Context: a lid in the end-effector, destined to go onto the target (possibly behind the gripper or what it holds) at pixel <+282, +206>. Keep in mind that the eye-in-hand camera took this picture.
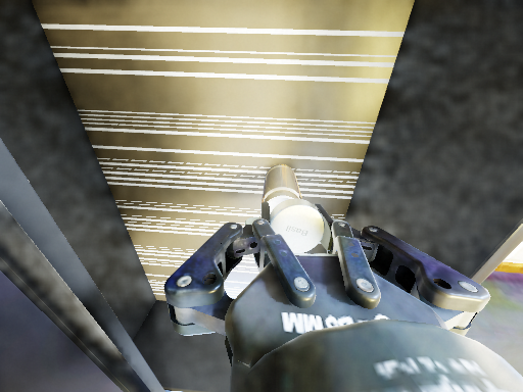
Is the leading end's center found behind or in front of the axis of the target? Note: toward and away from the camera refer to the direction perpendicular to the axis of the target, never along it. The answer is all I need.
In front
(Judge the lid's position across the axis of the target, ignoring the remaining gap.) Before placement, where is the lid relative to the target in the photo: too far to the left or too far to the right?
It's too far to the right.
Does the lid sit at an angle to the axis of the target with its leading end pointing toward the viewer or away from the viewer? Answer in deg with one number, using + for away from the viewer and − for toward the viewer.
+8.7
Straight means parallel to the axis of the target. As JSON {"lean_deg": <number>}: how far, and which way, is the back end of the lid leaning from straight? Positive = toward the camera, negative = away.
{"lean_deg": 8.7}
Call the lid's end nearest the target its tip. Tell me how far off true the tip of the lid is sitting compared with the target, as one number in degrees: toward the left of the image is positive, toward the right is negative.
5.3°
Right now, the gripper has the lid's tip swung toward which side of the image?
Left
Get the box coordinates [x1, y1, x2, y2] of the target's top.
[261, 188, 302, 223]
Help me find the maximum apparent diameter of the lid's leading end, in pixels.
52
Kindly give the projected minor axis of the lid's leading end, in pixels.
46
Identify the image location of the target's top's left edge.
[261, 208]
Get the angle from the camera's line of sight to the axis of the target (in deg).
32.0
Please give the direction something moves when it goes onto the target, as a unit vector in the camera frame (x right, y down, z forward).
[0.07, -0.48, 0.88]
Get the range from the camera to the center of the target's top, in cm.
18.6 cm
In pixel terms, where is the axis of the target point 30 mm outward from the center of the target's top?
[283, 224]
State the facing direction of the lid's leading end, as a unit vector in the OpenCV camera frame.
[0.00, -0.33, 0.95]
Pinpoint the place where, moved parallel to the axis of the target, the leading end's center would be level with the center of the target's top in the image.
[290, 201]
